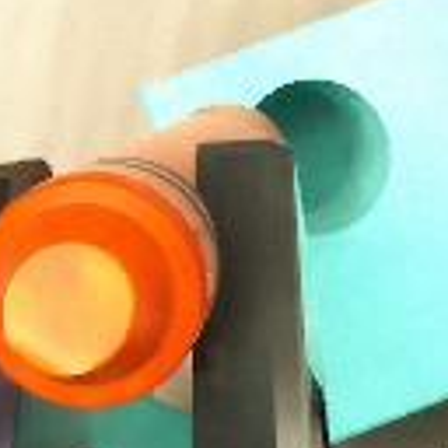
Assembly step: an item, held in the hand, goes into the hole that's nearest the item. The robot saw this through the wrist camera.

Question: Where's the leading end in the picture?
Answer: [228, 162]
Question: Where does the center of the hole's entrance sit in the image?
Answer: [313, 157]
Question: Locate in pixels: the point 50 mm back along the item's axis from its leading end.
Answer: [185, 202]
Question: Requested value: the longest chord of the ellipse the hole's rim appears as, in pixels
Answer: 158 px
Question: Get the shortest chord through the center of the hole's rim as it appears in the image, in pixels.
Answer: 154 px
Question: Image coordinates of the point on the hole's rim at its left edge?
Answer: [234, 157]
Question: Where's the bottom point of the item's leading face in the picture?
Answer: [229, 223]
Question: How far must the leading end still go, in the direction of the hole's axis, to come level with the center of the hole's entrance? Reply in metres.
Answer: Unclear from nearly end-on: probably 0.000 to 0.021 m. A look from the side would help.
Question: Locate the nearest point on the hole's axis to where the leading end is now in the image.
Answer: [317, 158]
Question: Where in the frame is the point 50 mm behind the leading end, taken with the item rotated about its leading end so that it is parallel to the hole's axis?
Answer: [260, 181]
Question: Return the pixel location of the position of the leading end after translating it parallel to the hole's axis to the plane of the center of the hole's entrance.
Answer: [226, 161]
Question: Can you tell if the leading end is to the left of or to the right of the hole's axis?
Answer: left
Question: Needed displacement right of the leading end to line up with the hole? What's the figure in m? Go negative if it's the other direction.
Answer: +0.011
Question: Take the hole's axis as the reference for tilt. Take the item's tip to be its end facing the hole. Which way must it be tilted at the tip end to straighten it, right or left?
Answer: left
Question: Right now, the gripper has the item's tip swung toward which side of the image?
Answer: Right
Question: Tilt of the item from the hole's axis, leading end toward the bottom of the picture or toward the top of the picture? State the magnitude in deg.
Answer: up, 2°
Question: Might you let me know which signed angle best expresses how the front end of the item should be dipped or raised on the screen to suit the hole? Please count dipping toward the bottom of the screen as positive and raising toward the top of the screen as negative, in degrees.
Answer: +2°
